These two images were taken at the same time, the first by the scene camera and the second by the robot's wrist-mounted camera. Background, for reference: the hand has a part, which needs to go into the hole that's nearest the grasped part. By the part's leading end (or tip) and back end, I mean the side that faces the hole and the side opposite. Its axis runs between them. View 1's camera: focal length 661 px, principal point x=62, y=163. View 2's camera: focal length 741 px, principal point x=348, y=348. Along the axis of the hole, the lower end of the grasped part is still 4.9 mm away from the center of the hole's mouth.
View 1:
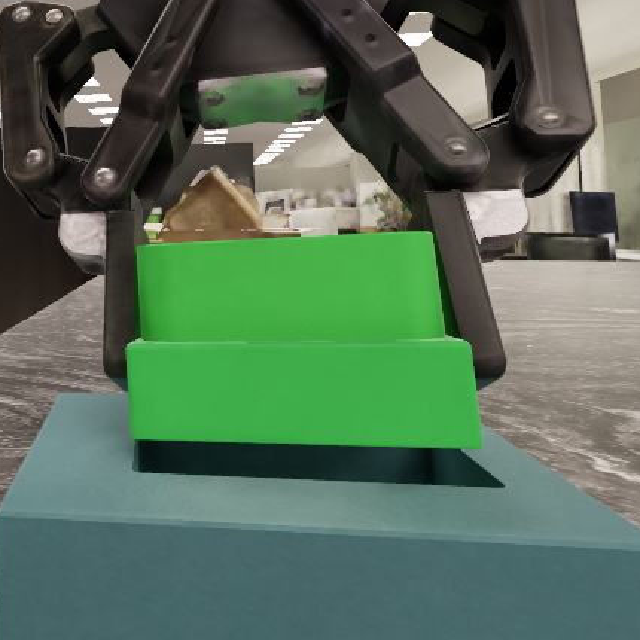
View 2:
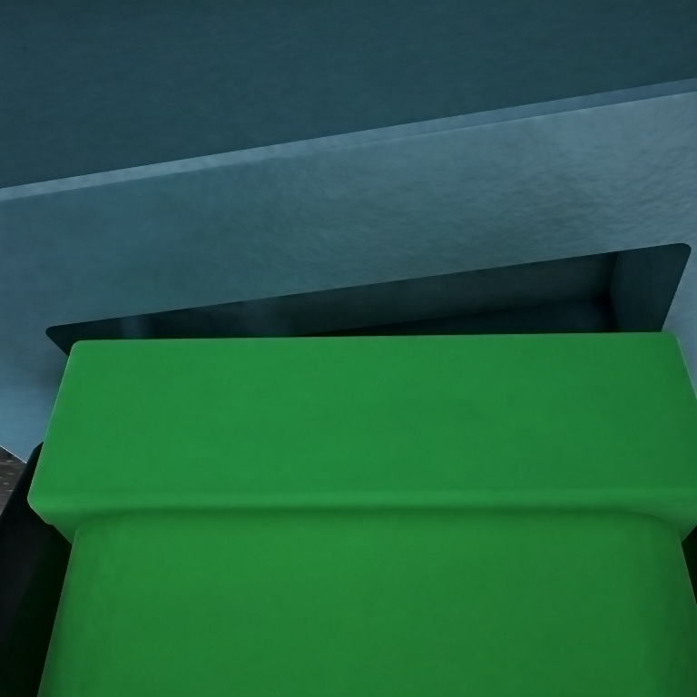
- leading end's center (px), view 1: x=291, y=425
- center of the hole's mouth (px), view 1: x=293, y=446
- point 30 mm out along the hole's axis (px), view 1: x=288, y=303
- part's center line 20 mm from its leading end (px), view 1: x=282, y=327
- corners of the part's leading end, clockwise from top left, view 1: x=152, y=408, x=438, y=413, x=486, y=449, x=129, y=439
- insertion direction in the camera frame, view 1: [0.01, 1.00, -0.07]
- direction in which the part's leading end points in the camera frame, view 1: [0.04, 0.98, -0.17]
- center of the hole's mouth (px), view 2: x=373, y=368
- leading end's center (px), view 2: x=371, y=411
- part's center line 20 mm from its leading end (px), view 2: x=373, y=577
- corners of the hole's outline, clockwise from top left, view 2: x=39, y=328, x=695, y=240, x=635, y=399, x=164, y=450
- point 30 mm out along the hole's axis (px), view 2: x=390, y=628
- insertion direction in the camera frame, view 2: [-0.04, -0.86, 0.50]
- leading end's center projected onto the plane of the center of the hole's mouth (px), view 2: x=369, y=376
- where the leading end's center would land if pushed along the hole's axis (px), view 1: x=292, y=449
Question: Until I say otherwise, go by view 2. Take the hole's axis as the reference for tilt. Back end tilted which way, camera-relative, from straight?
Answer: Toward the camera.
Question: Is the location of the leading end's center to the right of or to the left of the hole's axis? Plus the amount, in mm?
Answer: 0 mm
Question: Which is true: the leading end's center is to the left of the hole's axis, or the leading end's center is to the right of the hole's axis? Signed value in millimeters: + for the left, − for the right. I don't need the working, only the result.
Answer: 0
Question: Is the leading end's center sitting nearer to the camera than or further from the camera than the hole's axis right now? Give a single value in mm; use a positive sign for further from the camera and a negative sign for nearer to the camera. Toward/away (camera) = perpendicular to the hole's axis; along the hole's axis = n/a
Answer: 2
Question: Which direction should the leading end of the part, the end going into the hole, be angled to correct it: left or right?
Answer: left
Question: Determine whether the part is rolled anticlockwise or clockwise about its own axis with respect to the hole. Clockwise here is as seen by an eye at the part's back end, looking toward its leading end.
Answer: clockwise
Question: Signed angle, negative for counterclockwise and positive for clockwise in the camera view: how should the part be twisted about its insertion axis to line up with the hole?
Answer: -8°
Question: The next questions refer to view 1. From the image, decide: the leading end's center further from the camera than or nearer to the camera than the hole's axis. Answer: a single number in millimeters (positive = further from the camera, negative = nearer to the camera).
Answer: -2
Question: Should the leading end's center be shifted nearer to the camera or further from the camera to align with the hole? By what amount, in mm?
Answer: 2 mm further
